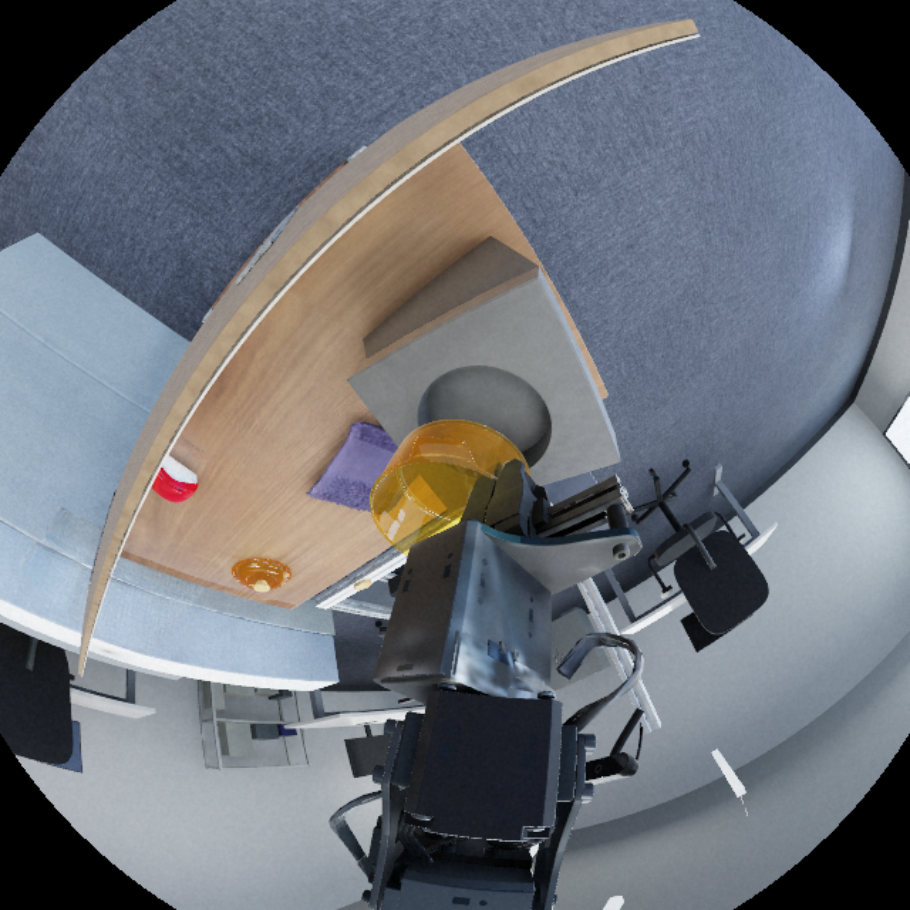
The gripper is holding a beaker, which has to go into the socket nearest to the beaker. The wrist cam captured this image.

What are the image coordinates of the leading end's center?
(462, 476)
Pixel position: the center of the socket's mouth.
(483, 428)
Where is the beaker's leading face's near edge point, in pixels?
(477, 421)
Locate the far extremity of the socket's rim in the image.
(468, 475)
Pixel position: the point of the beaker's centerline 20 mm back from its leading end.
(454, 500)
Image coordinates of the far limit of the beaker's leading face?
(449, 519)
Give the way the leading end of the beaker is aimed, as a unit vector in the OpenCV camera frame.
[0.21, -0.59, 0.78]
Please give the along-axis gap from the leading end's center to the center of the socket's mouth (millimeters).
26.8
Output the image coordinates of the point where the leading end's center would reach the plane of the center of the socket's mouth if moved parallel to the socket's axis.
(470, 448)
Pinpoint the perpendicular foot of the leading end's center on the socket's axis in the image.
(475, 455)
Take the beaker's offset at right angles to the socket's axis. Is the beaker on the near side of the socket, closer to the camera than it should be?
No
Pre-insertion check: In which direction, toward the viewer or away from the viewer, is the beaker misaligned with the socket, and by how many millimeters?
Away from the viewer, 18.4 mm
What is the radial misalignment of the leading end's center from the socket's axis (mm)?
18.8
